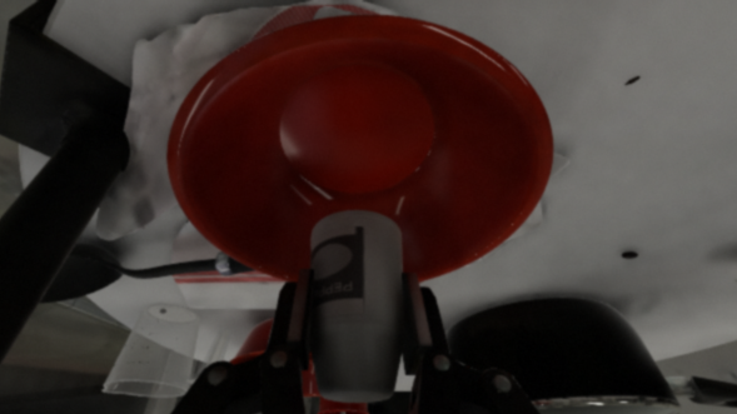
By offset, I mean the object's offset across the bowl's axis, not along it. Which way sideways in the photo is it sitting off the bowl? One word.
left

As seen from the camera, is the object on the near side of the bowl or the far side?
far
